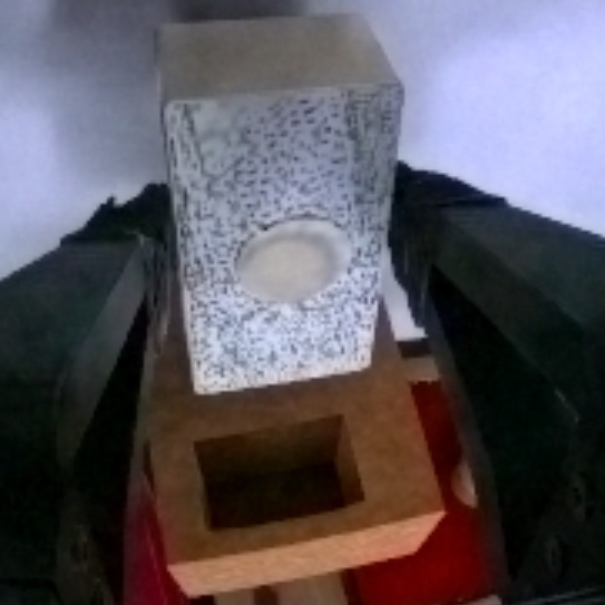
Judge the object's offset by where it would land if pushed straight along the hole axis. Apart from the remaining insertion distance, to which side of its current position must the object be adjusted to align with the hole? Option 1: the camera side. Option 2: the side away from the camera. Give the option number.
1
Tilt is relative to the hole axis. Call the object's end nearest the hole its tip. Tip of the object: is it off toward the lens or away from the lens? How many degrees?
Toward the lens, 12°
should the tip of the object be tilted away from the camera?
yes
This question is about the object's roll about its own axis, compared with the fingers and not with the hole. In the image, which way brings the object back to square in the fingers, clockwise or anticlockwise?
clockwise
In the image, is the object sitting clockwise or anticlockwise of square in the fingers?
anticlockwise
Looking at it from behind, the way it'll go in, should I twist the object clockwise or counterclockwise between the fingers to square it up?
clockwise
